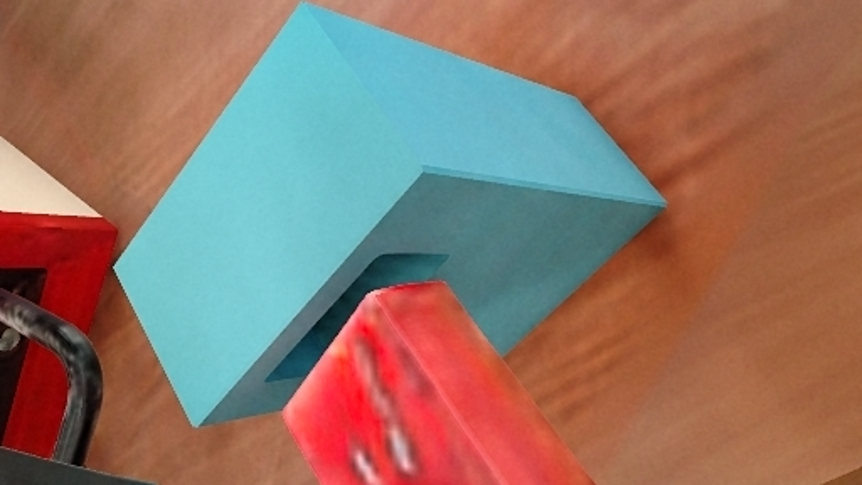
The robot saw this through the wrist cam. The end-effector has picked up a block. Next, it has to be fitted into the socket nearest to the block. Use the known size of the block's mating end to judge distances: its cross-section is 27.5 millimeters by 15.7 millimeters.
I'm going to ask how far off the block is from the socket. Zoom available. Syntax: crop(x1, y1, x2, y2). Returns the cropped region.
crop(150, 135, 500, 485)
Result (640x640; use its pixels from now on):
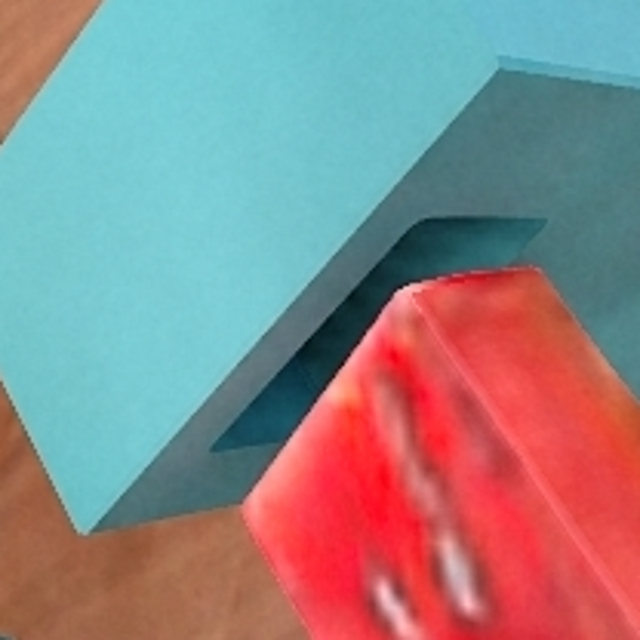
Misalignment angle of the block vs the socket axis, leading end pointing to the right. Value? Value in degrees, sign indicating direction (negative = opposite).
-1
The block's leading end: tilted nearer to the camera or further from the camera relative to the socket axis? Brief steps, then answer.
If it were straight, the block would be seen about 70° from end-on
It's seen about 67° from end-on
Its rear end leans 70 - 67 = 3° nearer to the camera, so its leading end points further from the camera
Answer: Further
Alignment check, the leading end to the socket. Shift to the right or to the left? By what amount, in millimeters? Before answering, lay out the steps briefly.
Leading end at (383, 383), socket at (379, 335)
Gap along the axis ≈ 3.8 mm
Pushed straight in, it lands at (359, 345)
Its miss has a component of 22.5 px to the left
Scale that way ≈ 12.74 px/mm
Offset = 22.5 / 12.74 = 1.8 mm
Answer: Right, 1.8 mm
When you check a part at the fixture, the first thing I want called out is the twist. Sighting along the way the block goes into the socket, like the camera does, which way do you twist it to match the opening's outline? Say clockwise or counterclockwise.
clockwise
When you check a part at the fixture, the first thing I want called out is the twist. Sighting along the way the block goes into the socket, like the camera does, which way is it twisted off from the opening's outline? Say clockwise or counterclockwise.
counterclockwise
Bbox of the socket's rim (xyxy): [204, 215, 553, 453]
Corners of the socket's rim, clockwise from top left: (419, 215), (553, 217), (347, 431), (204, 453)
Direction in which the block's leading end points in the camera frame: [-0.54, -0.72, 0.43]
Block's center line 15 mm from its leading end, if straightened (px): (483, 545)
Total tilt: 3°
